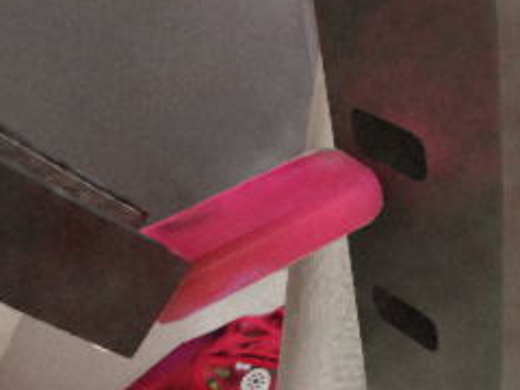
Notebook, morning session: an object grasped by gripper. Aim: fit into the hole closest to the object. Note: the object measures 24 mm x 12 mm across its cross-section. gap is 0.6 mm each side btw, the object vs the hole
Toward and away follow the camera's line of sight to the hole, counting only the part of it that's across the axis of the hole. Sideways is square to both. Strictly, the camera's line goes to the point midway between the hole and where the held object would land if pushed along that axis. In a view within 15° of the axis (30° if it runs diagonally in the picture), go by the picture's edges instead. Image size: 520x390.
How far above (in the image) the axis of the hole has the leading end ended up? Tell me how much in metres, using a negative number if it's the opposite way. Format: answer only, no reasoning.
-0.0029
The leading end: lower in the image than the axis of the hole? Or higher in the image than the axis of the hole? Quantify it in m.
lower, 0.0029 m
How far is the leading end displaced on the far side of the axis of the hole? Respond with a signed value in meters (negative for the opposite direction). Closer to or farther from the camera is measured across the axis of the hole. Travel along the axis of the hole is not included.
0.0095
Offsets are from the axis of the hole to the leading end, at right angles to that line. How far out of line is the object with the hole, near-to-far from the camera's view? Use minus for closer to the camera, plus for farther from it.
+9.5 mm
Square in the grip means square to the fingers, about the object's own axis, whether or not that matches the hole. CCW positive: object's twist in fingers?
-13°
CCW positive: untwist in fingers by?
+13°
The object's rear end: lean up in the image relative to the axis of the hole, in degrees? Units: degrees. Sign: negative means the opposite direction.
4
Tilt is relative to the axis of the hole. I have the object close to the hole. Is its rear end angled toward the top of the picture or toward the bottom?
Top
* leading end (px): [360, 174]
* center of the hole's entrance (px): [387, 144]
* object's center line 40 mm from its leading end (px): [216, 247]
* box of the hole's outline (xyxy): [350, 108, 426, 181]
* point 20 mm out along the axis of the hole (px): [322, 183]
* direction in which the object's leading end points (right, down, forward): [0.84, -0.33, 0.43]
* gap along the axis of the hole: 0.0049 m
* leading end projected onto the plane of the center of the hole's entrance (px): [375, 165]
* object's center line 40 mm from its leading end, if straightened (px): [224, 255]
